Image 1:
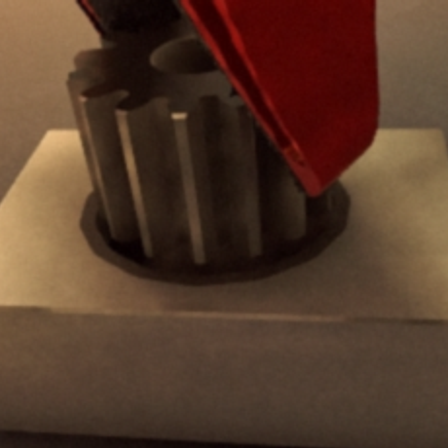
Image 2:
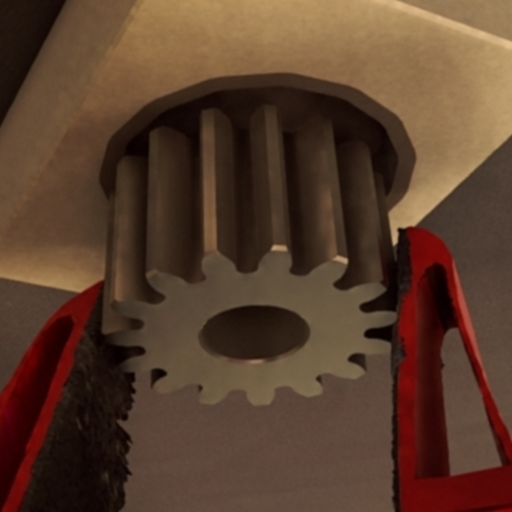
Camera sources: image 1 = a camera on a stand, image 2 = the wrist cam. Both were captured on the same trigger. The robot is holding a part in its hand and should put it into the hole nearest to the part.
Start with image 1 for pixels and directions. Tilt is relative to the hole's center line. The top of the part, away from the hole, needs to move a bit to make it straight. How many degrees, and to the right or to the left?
3° to the right

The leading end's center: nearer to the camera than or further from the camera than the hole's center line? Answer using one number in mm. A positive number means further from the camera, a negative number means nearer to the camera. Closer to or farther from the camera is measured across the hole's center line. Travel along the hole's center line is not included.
-2.0

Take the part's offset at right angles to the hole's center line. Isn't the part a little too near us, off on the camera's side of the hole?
Yes

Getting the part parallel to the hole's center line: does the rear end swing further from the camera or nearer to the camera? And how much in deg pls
Further, 1°
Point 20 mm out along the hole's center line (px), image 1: (207, 99)
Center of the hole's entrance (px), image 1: (214, 204)
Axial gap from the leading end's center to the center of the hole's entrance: 3.4 mm
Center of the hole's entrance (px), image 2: (259, 177)
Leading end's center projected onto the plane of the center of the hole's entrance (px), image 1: (217, 209)
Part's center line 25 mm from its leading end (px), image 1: (200, 54)
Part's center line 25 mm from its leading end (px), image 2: (254, 333)
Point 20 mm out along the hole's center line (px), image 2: (266, 286)
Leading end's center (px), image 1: (216, 193)
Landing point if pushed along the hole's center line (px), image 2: (246, 177)
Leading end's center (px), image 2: (247, 195)

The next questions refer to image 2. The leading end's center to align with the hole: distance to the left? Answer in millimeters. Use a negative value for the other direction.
-2.0

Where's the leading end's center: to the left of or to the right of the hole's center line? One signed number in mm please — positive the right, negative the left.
-2.0
